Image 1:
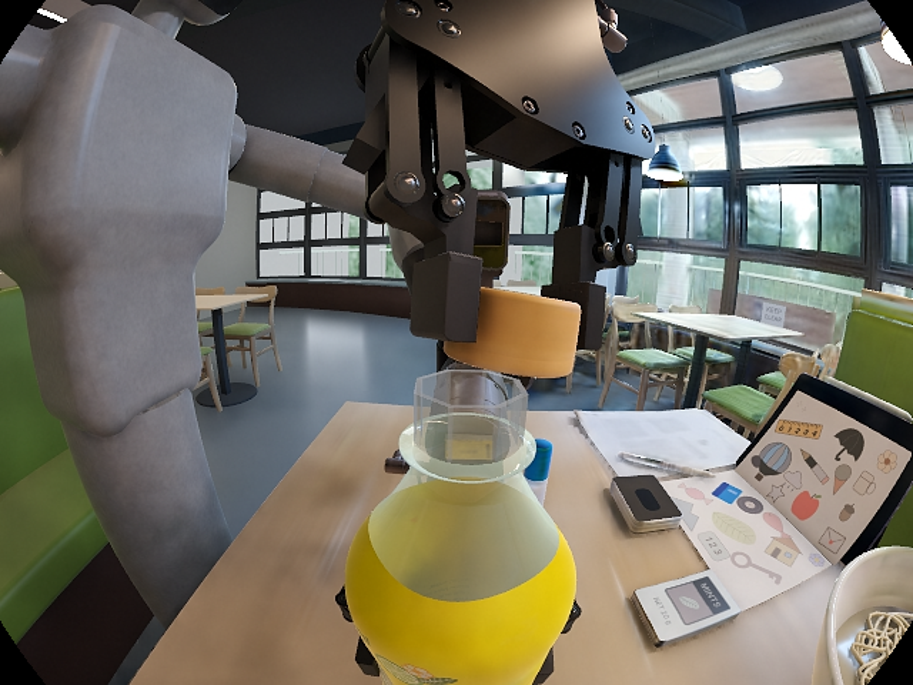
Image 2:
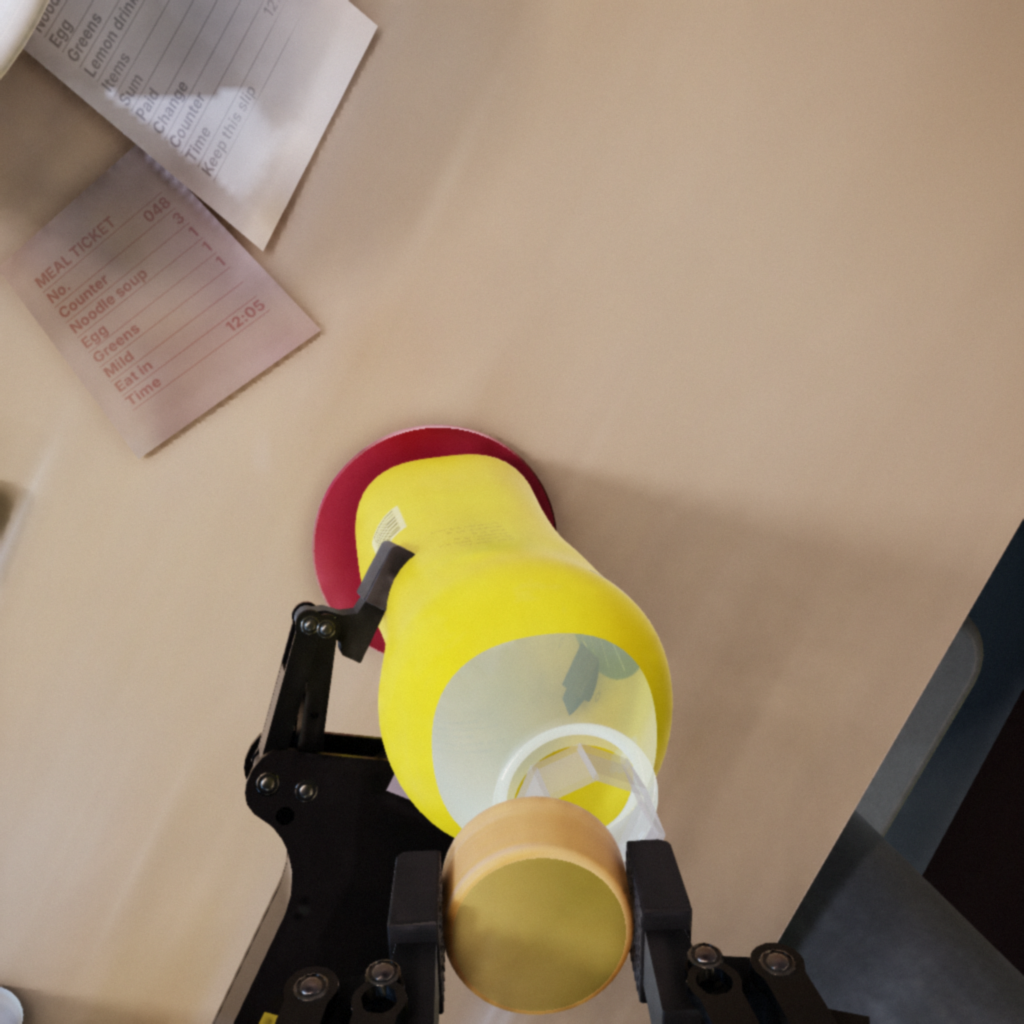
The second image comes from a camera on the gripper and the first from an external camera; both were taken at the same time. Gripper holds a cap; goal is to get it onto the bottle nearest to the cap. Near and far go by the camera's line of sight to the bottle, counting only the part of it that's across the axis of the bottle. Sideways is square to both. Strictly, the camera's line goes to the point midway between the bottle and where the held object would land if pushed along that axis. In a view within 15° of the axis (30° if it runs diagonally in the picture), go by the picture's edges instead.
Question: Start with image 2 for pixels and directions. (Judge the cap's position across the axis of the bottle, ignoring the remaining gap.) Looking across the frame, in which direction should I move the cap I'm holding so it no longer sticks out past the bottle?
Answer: To the right.
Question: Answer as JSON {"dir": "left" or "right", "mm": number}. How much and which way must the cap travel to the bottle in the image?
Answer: {"dir": "right", "mm": 12}
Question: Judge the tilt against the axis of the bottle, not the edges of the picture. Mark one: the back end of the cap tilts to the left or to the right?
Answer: left
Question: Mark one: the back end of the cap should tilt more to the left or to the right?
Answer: right
